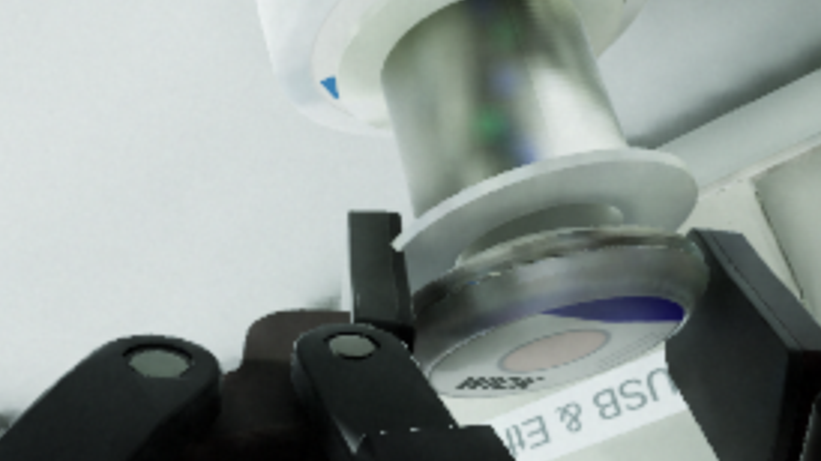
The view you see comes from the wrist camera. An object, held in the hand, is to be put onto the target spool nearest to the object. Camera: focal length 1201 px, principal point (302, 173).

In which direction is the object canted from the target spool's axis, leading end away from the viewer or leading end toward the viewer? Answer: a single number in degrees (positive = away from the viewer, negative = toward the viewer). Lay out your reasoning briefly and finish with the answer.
Leading end at (529, 272)
10 mm back along its center line: (551, 342)
If it were straight, that would be at (551, 341)
The difference has a component of 0.0 px away from the viewer
At about 2.22 px/mm, that's 0.0 / 2.22 = 0.0 mm
Its tail end leans asin(0.0 / 10) = 0° that way
Final answer: 0

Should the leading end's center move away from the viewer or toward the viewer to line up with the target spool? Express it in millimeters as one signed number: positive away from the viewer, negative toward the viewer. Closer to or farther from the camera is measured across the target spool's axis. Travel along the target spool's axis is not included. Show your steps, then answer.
Leading end at (529, 272), target spool at (540, 247)
Gap along the axis ≈ 0.8 mm
Pushed straight on, it lands at (527, 267)
Its miss has a component of 15.7 px away from the viewer
Scale that way ≈ 2.66 px/mm
Offset = 15.7 / 2.66 = 5.9 mm
Final answer: -5.9
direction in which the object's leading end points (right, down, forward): [-0.20, -0.87, 0.46]
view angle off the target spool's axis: 69°
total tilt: 0°
